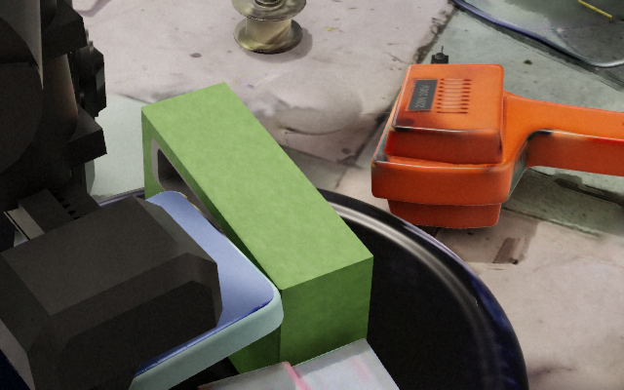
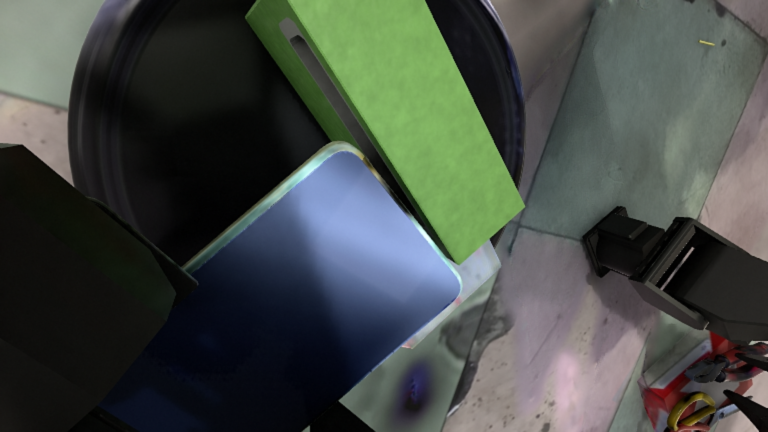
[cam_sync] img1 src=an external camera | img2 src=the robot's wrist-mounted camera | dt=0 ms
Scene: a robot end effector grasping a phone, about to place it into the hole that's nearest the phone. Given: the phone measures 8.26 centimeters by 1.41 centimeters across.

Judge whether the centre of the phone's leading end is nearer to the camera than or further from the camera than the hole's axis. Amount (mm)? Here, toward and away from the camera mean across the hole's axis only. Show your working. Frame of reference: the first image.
The first image: leading end at (232, 249), hole at (204, 226)
The second image: leading end at (410, 214), hole at (362, 141)
Let g be the gap along the axis, d the offset away from the first image's camera, and s the offset downward in the first image
s ≈ 12.2 mm
In the first image it looks -6.8 mm out along the axis: 0.95 g + 0.33 d = -6.8
In the second image it looks 33.6 mm across the axis (down is positive): -0.88 d + 0.47 s = 33.6
Solving: g = 3.8 mm, d = -31.7 mm
Answer: 31.7 mm nearer
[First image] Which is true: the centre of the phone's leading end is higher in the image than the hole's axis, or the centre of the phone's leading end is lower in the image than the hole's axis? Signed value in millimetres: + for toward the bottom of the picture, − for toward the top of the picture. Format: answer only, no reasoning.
+12.2
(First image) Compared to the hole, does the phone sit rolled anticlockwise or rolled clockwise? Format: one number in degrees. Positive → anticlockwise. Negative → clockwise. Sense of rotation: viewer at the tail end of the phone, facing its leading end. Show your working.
Across its leading end, its midline runs from (183, 200) to (285, 304)
Matched to the hole, that would run from (182, 195) to (286, 309)
So it's rolled about 4° anticlockwise
Answer: +4
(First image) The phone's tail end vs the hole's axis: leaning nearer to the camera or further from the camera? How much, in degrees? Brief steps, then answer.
If it were straight, the phone would be seen about 70° from end-on
It's seen about 73° from end-on
Its tail end leans 73 - 70 = 3° further from the camera, so its leading end points nearer to the camera
Answer: 3 degrees further
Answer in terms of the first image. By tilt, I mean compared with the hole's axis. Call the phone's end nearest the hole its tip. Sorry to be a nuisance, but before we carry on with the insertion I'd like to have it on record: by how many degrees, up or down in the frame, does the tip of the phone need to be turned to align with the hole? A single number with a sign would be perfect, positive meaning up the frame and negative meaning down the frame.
-8°
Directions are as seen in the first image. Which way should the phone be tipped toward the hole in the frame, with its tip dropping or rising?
dropping
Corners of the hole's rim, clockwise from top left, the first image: (157, 145), (257, 276), (256, 313), (158, 181)
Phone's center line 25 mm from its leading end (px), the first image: (175, 279)
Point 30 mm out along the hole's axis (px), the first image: (136, 249)
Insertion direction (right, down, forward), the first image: [0.87, -0.30, 0.39]
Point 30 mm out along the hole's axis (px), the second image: (301, 189)
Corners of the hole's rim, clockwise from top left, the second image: (288, 39), (300, 33), (427, 229), (406, 216)
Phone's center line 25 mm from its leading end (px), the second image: (361, 256)
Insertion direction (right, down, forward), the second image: [0.76, -0.63, 0.16]
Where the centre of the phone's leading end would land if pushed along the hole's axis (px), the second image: (417, 208)
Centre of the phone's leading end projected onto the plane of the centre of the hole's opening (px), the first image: (240, 246)
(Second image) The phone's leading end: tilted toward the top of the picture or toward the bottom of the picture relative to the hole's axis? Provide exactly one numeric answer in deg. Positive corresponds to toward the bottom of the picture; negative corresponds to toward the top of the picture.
-1
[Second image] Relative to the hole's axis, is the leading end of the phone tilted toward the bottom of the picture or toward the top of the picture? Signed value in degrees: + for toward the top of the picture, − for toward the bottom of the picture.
+1
